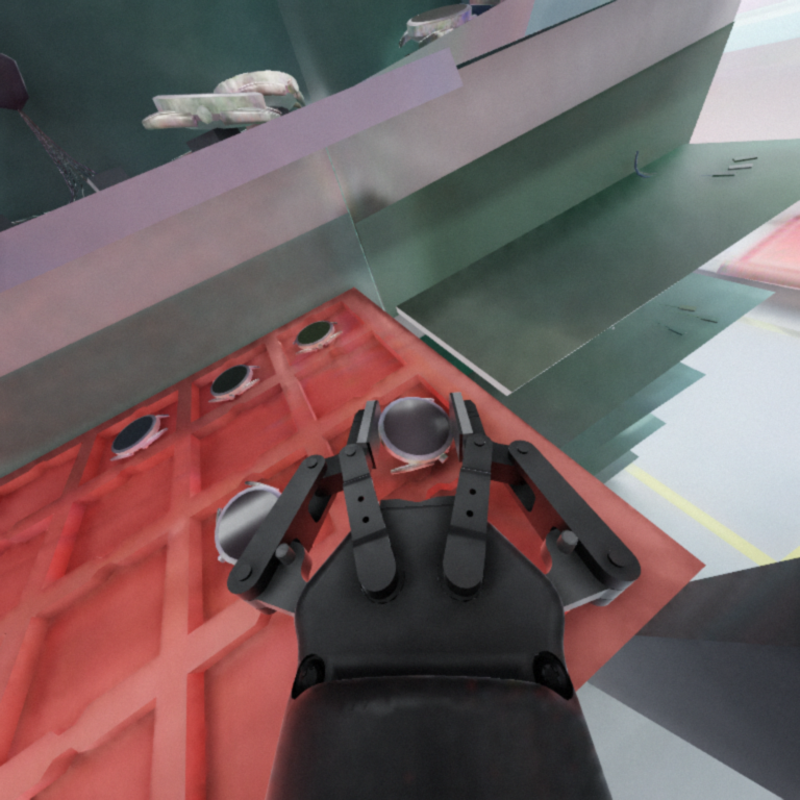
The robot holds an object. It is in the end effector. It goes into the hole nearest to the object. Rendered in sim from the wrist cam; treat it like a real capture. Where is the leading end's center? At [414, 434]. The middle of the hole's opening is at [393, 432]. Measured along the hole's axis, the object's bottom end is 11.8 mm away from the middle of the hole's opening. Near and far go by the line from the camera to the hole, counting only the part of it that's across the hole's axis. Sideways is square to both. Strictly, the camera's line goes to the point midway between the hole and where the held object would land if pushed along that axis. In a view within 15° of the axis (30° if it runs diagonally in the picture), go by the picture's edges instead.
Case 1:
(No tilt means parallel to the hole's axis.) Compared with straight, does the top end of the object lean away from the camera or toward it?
toward
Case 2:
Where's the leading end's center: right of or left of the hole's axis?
Right
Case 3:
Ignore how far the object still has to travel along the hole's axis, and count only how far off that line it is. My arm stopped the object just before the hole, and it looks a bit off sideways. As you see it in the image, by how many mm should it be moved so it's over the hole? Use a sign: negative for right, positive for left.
+12.2 mm
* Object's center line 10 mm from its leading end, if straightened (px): [410, 425]
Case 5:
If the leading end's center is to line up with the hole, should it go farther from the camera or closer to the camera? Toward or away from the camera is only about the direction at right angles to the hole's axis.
Farther
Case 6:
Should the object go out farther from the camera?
Yes
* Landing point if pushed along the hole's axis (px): [417, 443]
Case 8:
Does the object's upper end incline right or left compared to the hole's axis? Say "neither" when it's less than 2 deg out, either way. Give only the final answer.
Right
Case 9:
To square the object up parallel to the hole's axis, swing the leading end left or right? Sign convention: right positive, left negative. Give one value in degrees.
19
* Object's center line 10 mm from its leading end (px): [416, 425]
